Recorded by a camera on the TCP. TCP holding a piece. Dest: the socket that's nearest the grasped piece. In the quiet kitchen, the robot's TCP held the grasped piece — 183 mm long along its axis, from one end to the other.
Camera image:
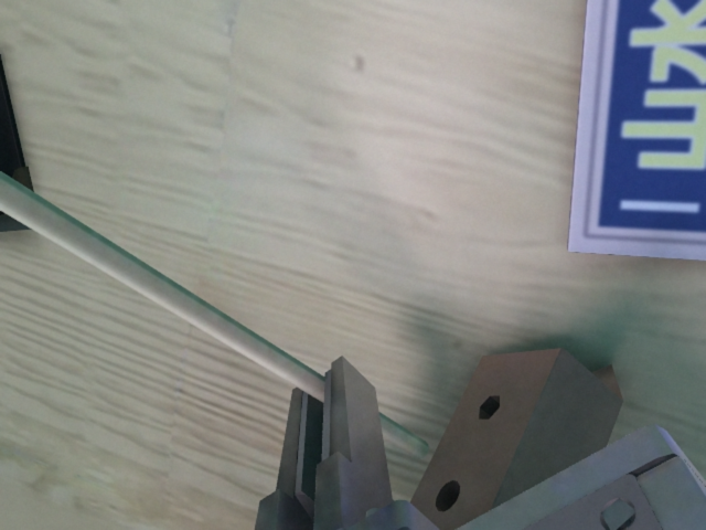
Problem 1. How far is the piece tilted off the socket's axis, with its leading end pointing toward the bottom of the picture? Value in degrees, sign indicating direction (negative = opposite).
-3.8

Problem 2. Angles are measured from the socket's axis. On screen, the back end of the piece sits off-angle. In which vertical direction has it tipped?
Down

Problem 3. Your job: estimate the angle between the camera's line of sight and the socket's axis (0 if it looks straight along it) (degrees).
57.1°

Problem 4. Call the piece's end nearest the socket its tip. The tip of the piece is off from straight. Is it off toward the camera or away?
away

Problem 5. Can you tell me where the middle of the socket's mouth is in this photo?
x=447, y=495

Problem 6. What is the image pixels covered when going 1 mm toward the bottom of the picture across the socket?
3.1

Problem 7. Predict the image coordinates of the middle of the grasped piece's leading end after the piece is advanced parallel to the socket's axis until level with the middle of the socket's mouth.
x=447, y=469

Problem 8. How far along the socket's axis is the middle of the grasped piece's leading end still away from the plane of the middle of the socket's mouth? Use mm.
12.2 mm

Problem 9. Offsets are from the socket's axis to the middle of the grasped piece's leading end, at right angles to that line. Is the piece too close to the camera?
No.

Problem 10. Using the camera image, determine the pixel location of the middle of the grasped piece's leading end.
x=421, y=450

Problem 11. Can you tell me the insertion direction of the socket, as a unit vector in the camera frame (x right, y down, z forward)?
[0.75, 0.62, 0.26]

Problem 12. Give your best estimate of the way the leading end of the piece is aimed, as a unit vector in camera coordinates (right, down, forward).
[0.60, 0.50, 0.62]

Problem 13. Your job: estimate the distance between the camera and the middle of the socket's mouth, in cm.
22.9 cm
